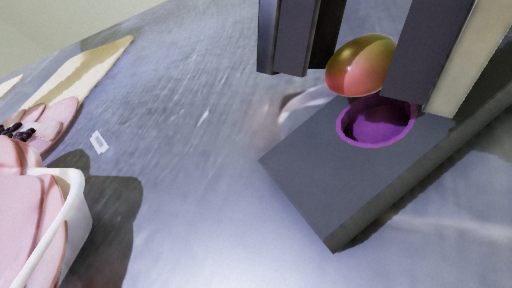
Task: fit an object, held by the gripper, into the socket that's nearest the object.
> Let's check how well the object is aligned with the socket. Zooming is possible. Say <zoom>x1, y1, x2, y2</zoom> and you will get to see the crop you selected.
<zoom>280, 40, 450, 210</zoom>
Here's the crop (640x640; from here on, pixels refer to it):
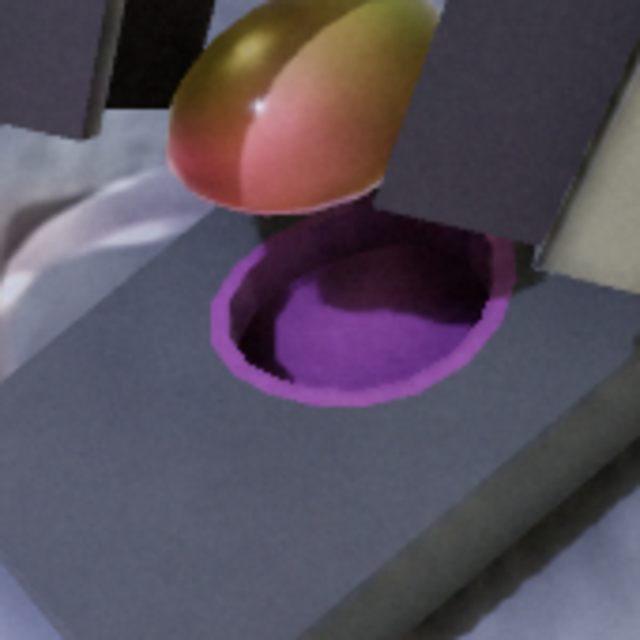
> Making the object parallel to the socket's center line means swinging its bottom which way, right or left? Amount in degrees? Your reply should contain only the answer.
right, 2°
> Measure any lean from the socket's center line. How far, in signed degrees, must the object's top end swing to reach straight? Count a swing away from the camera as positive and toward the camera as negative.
-3°
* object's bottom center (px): [309, 129]
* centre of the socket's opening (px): [356, 288]
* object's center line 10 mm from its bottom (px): [300, 5]
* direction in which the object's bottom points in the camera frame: [0.38, 0.59, 0.71]
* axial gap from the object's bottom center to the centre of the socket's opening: 18 mm
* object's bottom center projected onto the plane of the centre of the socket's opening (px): [327, 286]
